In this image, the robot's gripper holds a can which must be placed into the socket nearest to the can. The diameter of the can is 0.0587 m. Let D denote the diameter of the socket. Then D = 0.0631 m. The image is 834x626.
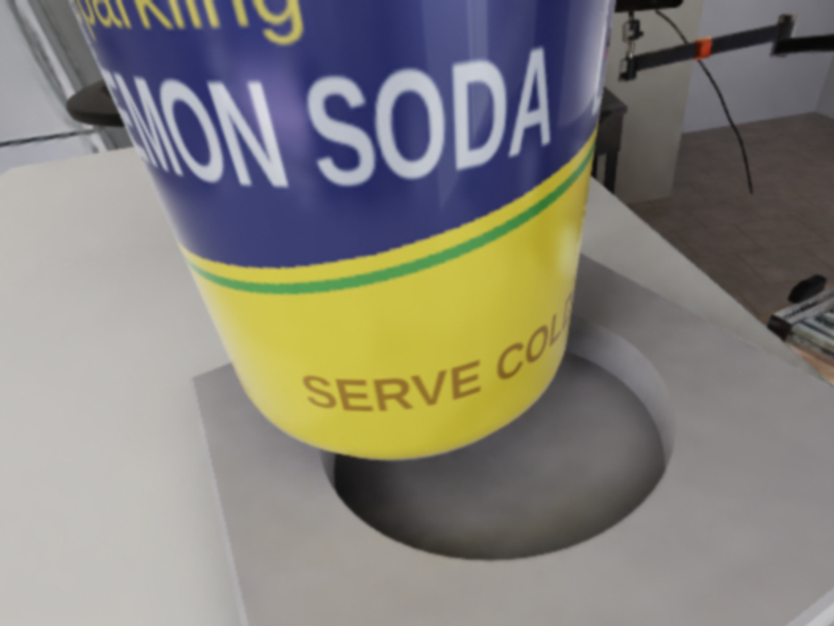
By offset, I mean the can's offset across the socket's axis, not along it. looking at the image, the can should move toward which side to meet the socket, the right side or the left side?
the right side

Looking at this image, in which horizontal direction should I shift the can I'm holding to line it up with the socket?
To the right.

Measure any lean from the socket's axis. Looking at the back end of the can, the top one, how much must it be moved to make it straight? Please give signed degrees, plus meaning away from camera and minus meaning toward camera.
+1.9°

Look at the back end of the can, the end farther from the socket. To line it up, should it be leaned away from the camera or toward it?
Away

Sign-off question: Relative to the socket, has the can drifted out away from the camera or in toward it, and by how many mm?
Out away from the camera, 10 mm

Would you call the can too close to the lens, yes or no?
No

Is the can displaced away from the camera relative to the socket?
Yes

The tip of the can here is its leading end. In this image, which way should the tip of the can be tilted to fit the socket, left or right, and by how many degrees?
Right, 3.7 degrees
